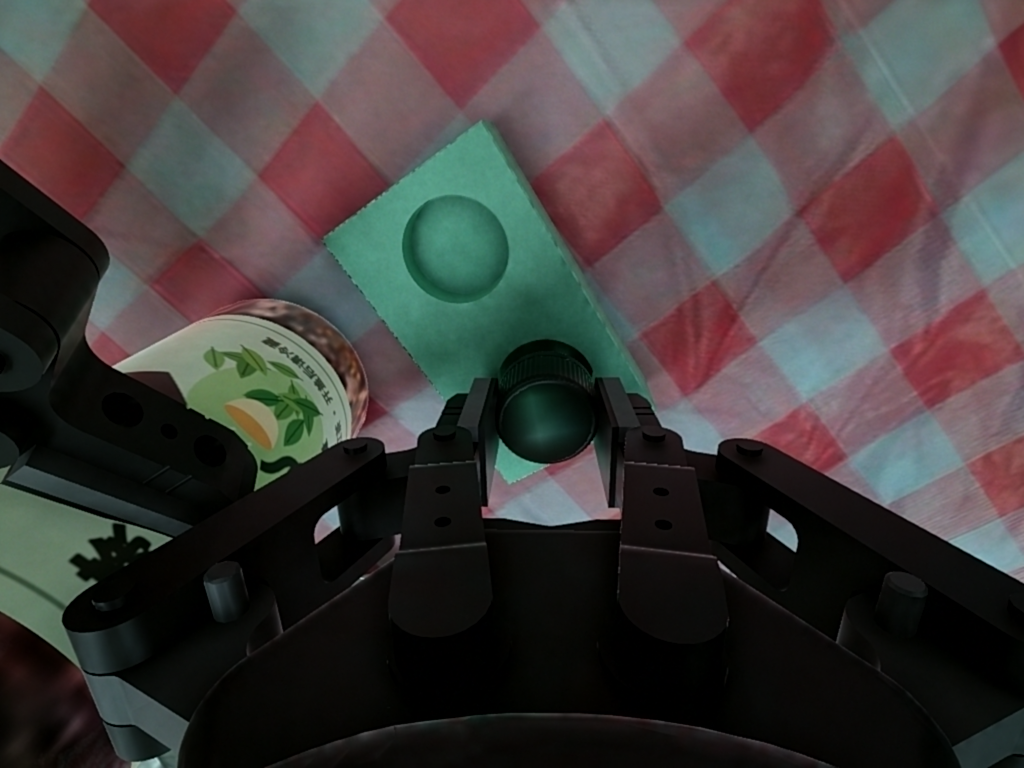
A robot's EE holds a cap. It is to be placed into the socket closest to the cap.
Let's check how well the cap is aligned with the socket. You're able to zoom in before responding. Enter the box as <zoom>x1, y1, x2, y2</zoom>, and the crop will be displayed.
<zoom>470, 270, 670, 470</zoom>
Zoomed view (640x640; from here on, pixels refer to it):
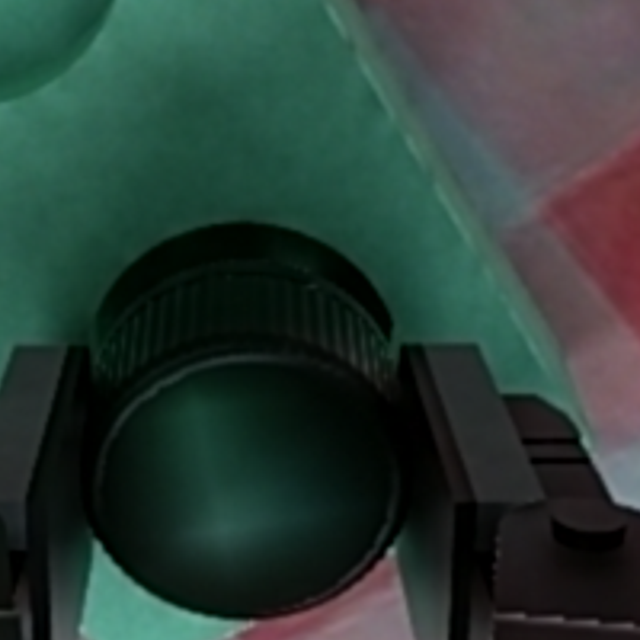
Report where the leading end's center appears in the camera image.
(244, 399)
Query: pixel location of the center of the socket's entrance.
(242, 368)
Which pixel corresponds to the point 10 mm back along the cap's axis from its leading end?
(245, 450)
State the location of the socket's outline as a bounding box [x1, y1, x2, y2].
[86, 221, 399, 503]
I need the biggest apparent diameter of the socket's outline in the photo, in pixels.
312
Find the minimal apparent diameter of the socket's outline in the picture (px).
279
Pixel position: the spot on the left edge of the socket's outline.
(86, 363)
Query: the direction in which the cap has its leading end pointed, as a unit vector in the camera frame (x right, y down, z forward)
[0.05, -0.45, 0.89]
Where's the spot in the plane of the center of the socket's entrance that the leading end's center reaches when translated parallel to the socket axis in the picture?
(244, 383)
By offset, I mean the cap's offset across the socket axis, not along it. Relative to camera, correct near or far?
Near
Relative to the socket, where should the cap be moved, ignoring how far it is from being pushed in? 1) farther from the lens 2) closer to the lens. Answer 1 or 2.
2
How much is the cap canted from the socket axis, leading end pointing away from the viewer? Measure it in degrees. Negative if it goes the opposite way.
-0.8
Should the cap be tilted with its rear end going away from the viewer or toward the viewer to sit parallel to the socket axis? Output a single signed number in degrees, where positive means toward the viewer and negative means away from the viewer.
0.8
